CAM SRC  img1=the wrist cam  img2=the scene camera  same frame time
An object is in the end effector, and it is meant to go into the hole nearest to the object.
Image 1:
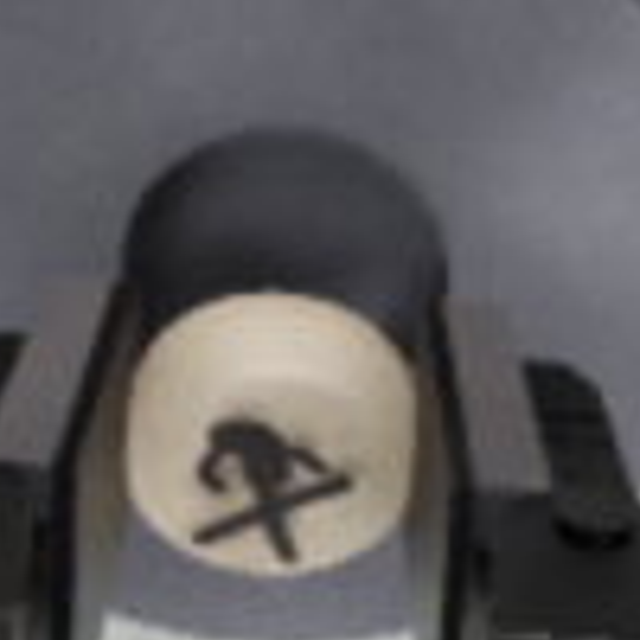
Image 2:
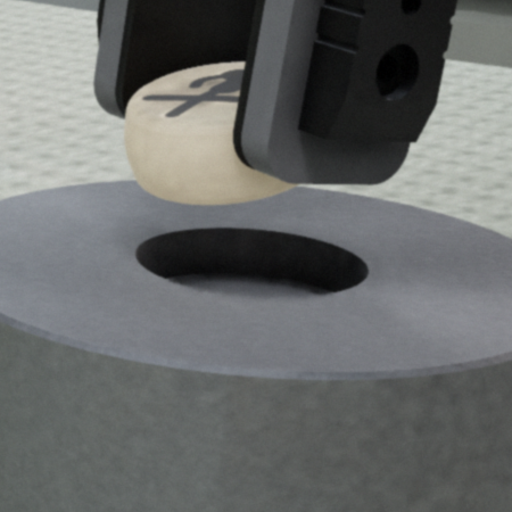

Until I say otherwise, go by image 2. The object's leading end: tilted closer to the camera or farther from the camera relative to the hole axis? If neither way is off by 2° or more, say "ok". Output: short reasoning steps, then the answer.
If it were straight, the object would be seen about 76° from end-on
It's seen about 68° from end-on
Its rear end leans 76 - 68 = 8° closer to the camera, so its leading end points farther from the camera
Answer: farther
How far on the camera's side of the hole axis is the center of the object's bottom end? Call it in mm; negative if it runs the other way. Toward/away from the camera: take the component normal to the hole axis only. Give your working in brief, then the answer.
Image 2: leading end at (229, 171), hole at (251, 260)
Image 1: leading end at (274, 392), hole at (283, 279)
Let g be the gap along the axis, d the offset away from image 2's camera, and s the offset to the right in image 2
s ≈ -3.7 mm
In image 2 it looks 11.0 mm out along the axis: 0.96 g + 0.29 d = 11.0
In image 1 it looks -0.1 mm across the axis (right is positive): -0.79 d + 0.61 s = -0.1
Solving: g = 12.3 mm, d = -2.7 mm
Answer: +2.7
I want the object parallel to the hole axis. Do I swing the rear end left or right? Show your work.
Leading end at (229, 171)
10 mm back along its center line: (221, 96)
If it were straight, that would be at (235, 93)
The difference has a component of 13.6 px left
At about 8.1 px/mm, that's 13.6 / 8.1 = 1.7 mm
Its rear end leans asin(1.7 / 10) = 10° that way, so its leading end points right
Answer: right
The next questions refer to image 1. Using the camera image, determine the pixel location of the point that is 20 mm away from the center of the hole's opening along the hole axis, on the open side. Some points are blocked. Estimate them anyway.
(275, 391)
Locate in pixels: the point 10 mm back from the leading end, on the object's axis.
(269, 475)
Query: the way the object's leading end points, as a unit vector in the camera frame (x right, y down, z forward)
[0.01, -0.60, 0.80]
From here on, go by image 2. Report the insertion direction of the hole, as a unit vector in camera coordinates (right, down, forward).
[-0.05, 0.96, 0.29]
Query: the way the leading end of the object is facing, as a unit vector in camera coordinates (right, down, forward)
[0.14, 0.91, 0.39]
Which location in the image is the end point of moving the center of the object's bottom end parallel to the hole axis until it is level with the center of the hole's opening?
(222, 264)
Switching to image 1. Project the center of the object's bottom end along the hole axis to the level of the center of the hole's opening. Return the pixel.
(279, 324)
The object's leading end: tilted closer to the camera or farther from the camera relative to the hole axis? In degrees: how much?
closer, 12°
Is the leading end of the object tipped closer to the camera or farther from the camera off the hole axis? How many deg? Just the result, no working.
closer, 12°
